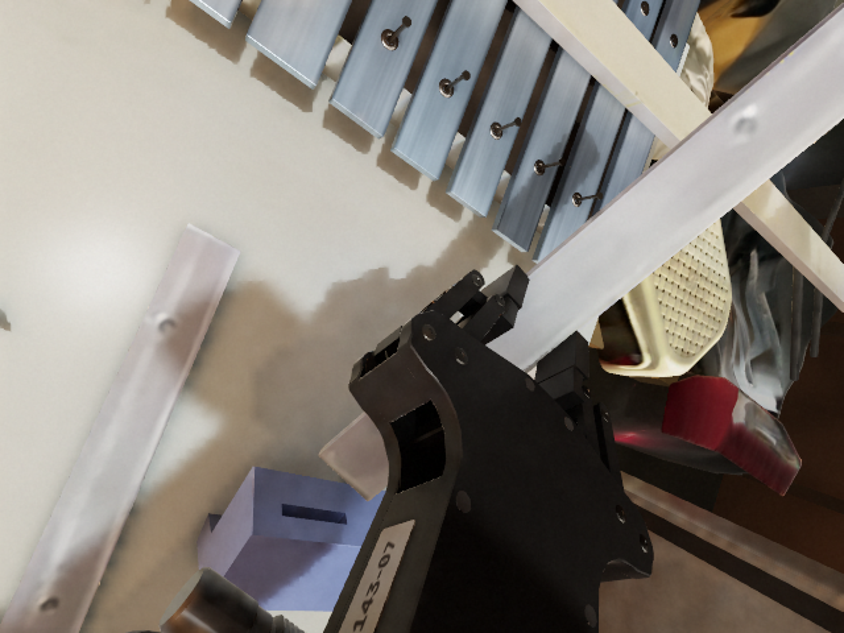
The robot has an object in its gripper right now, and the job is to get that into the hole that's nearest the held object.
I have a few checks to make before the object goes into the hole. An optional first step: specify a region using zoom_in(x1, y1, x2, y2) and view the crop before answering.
zoom_in(200, 210, 530, 540)
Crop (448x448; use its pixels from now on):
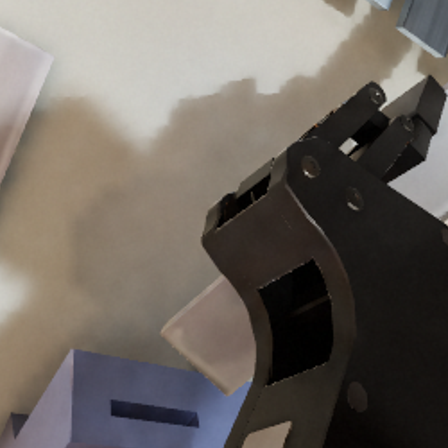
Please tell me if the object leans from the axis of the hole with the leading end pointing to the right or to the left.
Left
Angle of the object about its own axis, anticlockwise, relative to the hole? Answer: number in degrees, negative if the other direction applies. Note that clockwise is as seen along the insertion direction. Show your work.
Across its leading end, its midline runs from (159,332) to (228,391)
Matched to the hole, that would run from (157,347) to (229,376)
So it's rolled about 23° clockwise
Answer: -23
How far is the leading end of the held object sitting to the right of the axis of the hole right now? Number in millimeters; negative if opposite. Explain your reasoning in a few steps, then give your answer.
Leading end at (194,362), hole at (156,414)
Gap along the axis ≈ 25.6 mm
Pushed straight in, it lands at (157,414)
Its miss has a component of 1.4 px to the right
Scale that way ≈ 2.98 px/mm
Offset = 1.4 / 2.98 = 0.5 mm
Answer: 0.5
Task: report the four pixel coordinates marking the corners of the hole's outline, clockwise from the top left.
(110,399), (197,412), (199,427), (110,416)
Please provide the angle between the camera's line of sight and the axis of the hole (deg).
46°
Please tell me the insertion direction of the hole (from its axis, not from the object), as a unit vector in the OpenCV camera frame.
[-0.54, 0.79, 0.28]
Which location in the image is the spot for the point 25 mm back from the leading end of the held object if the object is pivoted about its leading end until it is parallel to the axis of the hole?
(234,307)
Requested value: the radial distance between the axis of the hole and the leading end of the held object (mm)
0.5 mm
